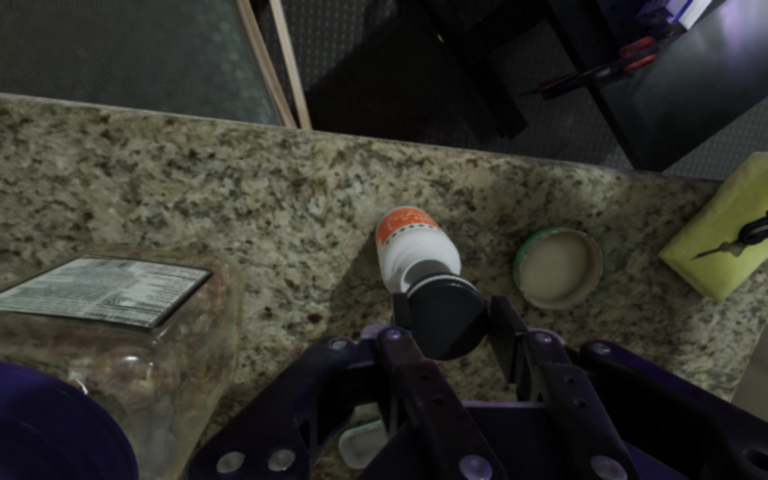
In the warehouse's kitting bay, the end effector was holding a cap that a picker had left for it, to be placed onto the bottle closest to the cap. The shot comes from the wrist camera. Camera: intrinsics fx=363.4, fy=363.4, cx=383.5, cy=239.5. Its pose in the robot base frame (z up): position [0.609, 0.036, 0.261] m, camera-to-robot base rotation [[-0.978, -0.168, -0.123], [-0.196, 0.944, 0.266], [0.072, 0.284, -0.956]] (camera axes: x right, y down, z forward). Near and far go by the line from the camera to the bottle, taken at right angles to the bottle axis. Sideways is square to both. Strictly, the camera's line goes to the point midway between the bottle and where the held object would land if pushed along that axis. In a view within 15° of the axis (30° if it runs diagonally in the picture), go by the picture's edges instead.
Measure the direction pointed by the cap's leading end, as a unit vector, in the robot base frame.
[-0.05, 0.05, -1.00]
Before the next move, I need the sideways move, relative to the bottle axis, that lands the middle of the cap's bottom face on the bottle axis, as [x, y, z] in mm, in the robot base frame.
[0.9, -1.7, 0.0]
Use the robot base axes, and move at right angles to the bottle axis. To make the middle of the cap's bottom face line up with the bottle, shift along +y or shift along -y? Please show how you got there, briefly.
Move right ≈ 0.3 mm, along [-0.80, -0.59, 0.00]
Move to the far side ≈ -1.9 mm, along [-0.59, 0.80, 0.00]
y: 0.3 × -0.59 + -1.9 × 0.8 = -1.7 mm
Final answer: -y
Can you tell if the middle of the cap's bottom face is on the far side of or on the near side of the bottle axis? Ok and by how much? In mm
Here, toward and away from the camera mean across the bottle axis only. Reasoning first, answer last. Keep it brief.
Leading end at (440, 310), bottle at (428, 283)
Gap along the axis ≈ 28.8 mm
Pushed straight on, it lands at (429, 286)
Its miss has a component of 3.0 px to the far side
Scale that way ≈ 1.6 px/mm
Offset = 3.0 / 1.6 = 1.9 mm
Final answer: 1.9 mm to the far side
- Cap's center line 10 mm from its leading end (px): (444, 319)
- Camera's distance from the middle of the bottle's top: 20.9 cm
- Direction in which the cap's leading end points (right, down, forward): [-0.03, -0.23, 0.97]
